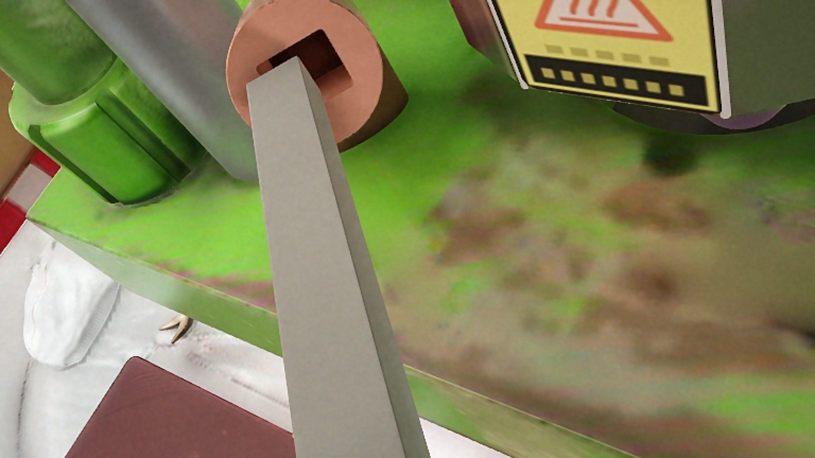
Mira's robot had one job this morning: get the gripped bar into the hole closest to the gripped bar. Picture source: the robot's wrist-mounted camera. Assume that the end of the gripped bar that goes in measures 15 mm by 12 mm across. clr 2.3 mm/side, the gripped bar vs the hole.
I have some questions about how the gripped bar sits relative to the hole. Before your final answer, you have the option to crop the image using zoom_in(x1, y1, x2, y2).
zoom_in(160, 20, 400, 260)
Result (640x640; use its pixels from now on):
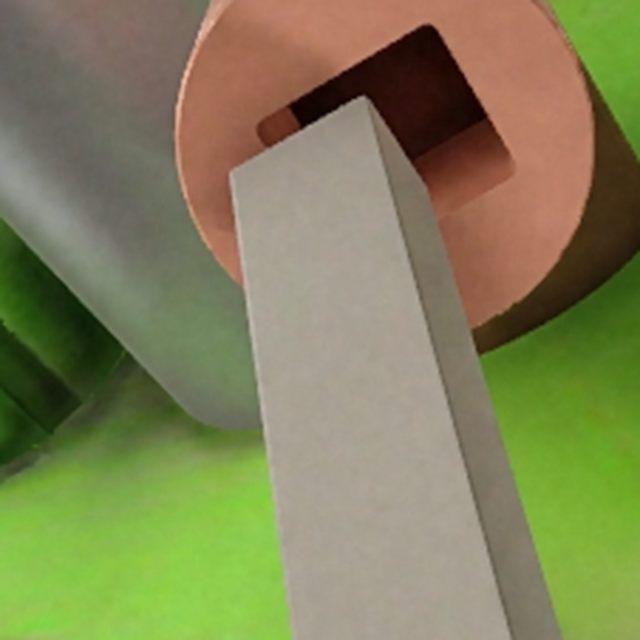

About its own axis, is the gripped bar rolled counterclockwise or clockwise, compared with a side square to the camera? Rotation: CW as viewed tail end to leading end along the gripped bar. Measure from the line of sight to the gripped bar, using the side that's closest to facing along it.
counterclockwise

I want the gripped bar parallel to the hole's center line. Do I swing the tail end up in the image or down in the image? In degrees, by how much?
up, 12°

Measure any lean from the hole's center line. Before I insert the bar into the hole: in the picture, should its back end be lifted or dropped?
Lifted

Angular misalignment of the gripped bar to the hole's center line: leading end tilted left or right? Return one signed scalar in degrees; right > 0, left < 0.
-5

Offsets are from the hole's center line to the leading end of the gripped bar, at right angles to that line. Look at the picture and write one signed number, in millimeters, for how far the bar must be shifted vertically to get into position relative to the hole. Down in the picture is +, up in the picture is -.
-2.3 mm

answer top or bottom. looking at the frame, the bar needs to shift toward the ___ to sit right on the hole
top

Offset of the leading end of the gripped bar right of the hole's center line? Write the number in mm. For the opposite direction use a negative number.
-5.7

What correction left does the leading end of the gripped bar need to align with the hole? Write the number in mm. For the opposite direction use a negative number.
-5.7
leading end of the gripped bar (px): (329,180)
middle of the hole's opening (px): (388,149)
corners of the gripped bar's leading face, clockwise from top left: (225,170), (364,89), (430,190), (295,267)
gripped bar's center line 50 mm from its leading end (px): (393,471)
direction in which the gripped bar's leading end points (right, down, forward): [-0.22, -0.58, 0.79]
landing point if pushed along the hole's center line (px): (329,174)
